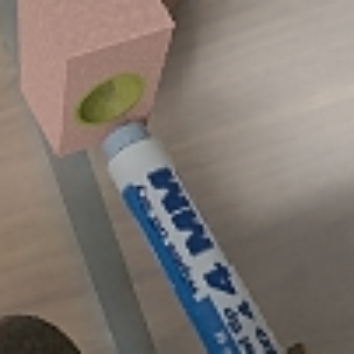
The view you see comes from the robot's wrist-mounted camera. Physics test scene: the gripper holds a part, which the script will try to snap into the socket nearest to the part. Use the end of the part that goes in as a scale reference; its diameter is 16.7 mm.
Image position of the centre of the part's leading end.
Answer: (117,125)
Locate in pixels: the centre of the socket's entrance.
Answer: (110,100)
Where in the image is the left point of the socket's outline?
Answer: (80,118)
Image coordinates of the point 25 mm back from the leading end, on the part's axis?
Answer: (160,201)
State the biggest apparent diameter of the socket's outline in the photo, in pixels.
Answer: 70
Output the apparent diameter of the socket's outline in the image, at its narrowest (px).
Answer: 34
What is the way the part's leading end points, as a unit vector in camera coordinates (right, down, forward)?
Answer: [-0.49, -0.86, 0.15]
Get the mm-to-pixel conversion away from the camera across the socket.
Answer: 1.9
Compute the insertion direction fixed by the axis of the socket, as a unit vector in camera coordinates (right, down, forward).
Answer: [-0.49, -0.84, 0.23]
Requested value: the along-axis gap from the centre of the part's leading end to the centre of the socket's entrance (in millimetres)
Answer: 2
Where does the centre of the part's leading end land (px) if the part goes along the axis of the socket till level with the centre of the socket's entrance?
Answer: (114,121)
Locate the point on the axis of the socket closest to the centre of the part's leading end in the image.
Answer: (112,105)
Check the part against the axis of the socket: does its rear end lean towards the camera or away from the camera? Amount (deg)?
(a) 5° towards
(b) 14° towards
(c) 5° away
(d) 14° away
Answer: c
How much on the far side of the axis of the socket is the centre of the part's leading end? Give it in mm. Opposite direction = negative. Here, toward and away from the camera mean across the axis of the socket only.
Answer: 11
